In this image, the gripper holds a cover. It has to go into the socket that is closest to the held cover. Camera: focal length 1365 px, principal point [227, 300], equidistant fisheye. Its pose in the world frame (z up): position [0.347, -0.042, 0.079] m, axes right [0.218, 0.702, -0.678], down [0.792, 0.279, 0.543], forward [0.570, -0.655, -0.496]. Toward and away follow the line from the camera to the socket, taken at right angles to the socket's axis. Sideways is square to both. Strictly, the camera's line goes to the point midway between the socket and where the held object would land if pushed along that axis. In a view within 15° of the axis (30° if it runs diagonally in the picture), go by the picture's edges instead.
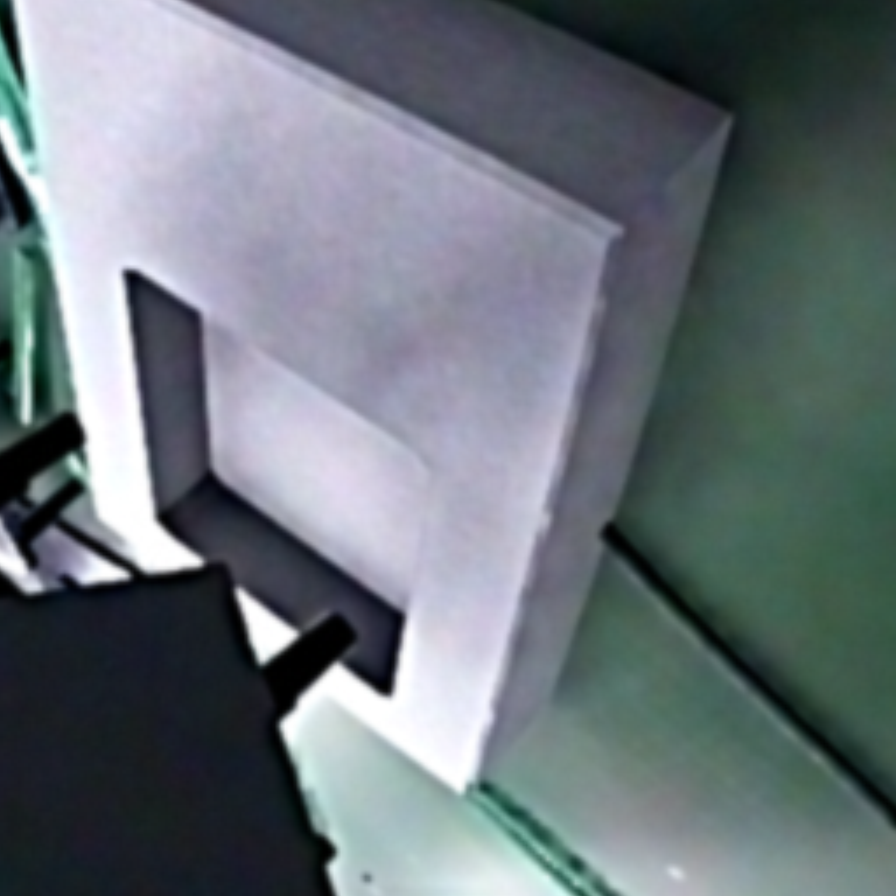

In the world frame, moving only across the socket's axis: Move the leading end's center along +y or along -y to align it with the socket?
-y

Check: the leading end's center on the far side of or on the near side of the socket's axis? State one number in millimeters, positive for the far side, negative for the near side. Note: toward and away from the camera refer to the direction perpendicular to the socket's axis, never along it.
-19.0

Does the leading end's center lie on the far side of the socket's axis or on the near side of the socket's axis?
Near side

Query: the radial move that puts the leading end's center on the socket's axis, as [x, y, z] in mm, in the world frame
[10.4, -17.3, 0.0]

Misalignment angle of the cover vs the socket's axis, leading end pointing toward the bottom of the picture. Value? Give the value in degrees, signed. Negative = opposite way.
3

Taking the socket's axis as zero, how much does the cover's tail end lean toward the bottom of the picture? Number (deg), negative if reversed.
-3

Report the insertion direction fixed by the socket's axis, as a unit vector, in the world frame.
[0.00, 0.00, -1.00]

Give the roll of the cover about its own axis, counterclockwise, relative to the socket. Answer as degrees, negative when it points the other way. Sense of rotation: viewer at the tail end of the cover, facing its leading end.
3

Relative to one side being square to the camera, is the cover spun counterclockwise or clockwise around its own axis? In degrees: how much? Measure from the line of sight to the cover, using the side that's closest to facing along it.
26° counterclockwise
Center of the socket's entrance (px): [267, 500]
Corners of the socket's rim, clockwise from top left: [121, 258], [430, 462], [393, 706], [153, 525]
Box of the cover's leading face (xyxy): [62, 402, 357, 861]
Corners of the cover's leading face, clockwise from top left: [62, 402], [357, 626], [338, 861], [109, 667]
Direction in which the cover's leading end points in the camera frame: [0.70, -0.49, 0.51]
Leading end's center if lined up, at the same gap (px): [112, 640]
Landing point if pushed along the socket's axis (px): [378, 489]
